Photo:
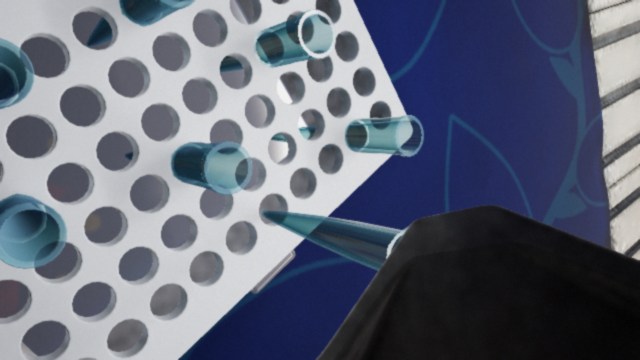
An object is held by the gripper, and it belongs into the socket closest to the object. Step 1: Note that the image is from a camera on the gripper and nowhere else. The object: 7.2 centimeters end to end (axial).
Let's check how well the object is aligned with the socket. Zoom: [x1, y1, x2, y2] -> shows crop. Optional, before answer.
[200, 140, 370, 310]
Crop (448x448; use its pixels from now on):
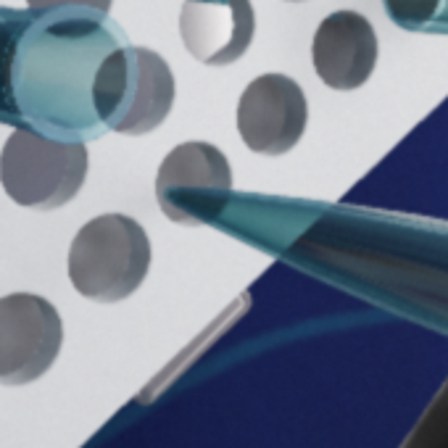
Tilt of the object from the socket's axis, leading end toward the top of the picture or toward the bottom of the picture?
Up
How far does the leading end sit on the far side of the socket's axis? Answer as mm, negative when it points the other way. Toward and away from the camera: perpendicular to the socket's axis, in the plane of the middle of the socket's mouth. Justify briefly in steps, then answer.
Leading end at x=171, y=193, socket at x=194, y=184
Gap along the axis ≈ 0.2 mm
Pushed straight in, it lands at x=170, y=193
Its miss has a component of 21.6 px to the near side
Scale that way ≈ 9.53 px/mm
Offset = 21.6 / 9.53 = 2.3 mm
Answer: -2.3
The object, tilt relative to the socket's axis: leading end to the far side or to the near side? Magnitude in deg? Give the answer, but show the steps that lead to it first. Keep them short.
If it were straight, the object would be seen about 30° from end-on
It's seen about 25° from end-on
Its back end leans 30 - 25 = 5° to the near side, so its leading end points to the far side
Answer: 5 degrees to the far side
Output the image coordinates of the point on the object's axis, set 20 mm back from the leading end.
x=277, y=225
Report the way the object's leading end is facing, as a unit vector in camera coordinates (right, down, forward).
[-0.50, -0.06, 0.86]
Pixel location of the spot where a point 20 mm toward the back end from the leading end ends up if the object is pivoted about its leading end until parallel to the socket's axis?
x=297, y=223
